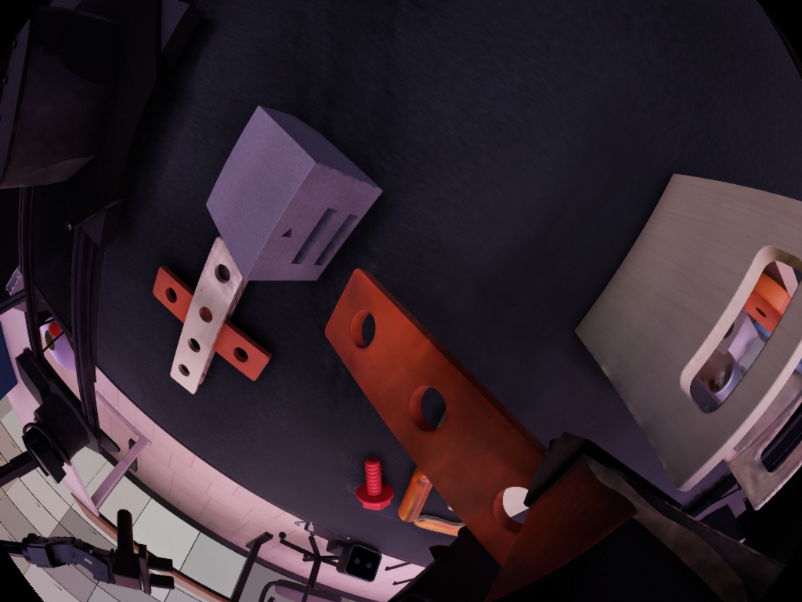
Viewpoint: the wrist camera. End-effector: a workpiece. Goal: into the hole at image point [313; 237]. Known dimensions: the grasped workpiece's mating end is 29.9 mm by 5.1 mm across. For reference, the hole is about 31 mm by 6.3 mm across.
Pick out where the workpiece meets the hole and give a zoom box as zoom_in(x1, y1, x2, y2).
zoom_in(90, 110, 540, 560)
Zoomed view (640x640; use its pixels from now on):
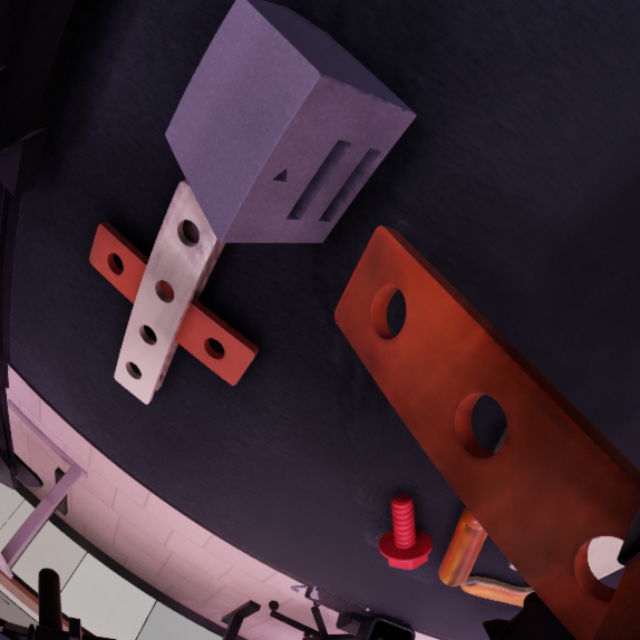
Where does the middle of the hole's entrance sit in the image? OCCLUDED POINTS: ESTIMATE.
[317, 181]
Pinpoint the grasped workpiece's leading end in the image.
[361, 272]
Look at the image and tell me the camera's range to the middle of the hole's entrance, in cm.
14.1 cm
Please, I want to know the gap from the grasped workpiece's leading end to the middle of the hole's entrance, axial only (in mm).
34.3
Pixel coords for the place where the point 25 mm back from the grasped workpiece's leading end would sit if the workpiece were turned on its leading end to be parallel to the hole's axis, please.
[419, 345]
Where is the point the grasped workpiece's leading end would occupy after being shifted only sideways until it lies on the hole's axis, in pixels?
[381, 262]
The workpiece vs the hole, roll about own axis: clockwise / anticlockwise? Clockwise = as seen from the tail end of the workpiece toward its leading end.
anticlockwise
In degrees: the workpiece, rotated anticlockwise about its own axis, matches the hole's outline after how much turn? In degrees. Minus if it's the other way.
-1.7
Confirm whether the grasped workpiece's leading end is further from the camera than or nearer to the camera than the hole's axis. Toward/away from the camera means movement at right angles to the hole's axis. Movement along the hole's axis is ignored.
nearer
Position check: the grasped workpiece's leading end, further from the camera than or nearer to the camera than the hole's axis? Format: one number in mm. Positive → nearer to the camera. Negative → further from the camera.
3.2
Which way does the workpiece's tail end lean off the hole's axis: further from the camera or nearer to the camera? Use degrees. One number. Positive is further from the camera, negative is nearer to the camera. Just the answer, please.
-22.0
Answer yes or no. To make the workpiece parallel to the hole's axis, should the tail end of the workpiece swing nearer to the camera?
no
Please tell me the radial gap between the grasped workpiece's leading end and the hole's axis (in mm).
6.7
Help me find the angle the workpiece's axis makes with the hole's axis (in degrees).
22.1
